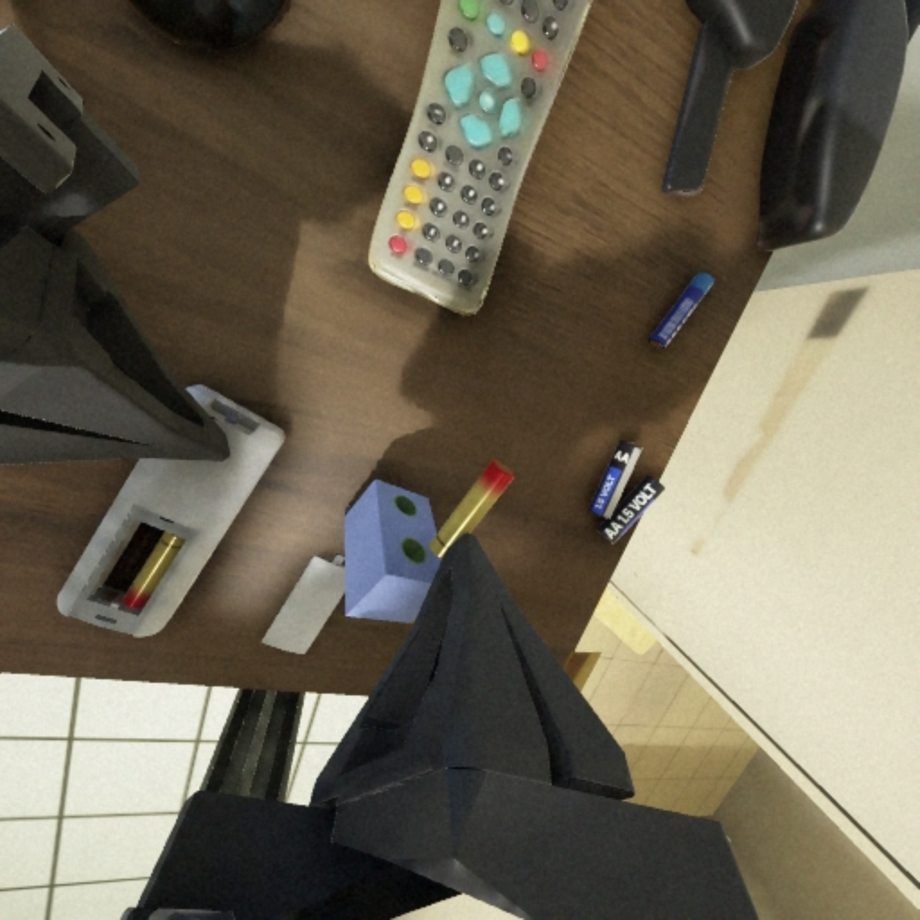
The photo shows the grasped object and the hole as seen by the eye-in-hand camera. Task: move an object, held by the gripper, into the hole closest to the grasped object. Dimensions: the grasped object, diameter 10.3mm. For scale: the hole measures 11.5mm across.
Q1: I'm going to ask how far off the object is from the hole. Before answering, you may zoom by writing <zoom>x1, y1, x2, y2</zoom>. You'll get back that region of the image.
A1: <zoom>370, 460, 550, 640</zoom>
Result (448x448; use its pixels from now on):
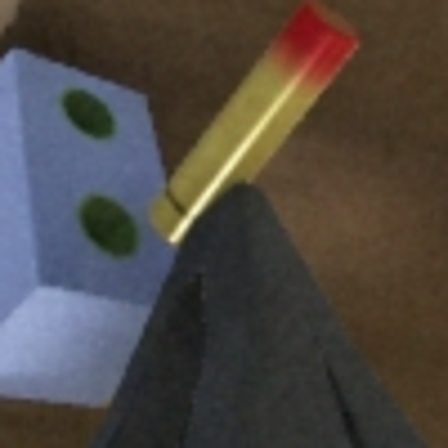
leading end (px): (171, 231)
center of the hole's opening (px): (109, 225)
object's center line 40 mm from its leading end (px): (316, 41)
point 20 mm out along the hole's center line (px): (179, 154)
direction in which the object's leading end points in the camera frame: [-0.56, 0.78, 0.27]
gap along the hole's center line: 11.2 mm
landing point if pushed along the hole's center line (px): (131, 269)
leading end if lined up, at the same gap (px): (147, 186)

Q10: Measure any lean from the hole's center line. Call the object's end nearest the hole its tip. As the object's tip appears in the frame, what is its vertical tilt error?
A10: Tip tilted down

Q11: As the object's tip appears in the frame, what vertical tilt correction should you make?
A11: Tip tilted up

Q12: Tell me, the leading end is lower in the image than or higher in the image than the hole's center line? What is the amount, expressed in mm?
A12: lower, 7.9 mm

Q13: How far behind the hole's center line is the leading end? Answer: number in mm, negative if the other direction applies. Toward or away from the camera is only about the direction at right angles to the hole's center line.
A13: -3.7

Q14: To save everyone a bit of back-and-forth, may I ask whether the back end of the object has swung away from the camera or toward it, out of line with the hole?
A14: Away

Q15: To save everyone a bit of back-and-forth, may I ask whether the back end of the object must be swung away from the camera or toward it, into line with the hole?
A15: Toward
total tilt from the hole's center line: 10°
